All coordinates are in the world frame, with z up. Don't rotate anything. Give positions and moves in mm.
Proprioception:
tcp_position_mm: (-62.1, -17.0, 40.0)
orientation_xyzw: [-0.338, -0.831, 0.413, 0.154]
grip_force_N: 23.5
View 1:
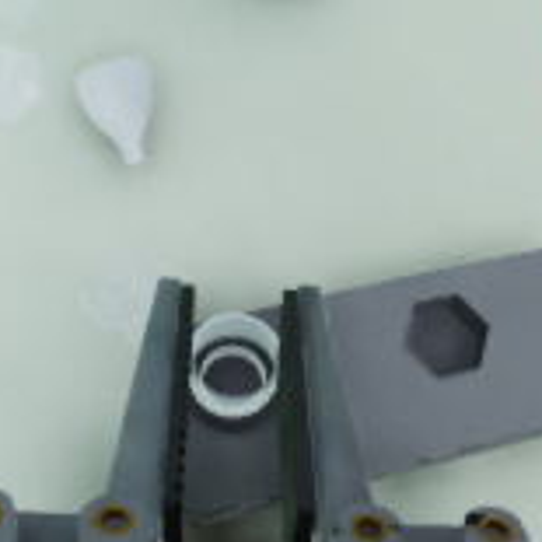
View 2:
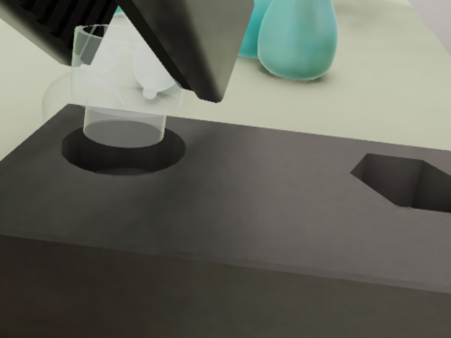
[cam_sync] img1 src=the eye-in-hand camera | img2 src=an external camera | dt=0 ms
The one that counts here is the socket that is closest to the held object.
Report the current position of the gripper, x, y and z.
(-62.1, -17.0, 40.0)
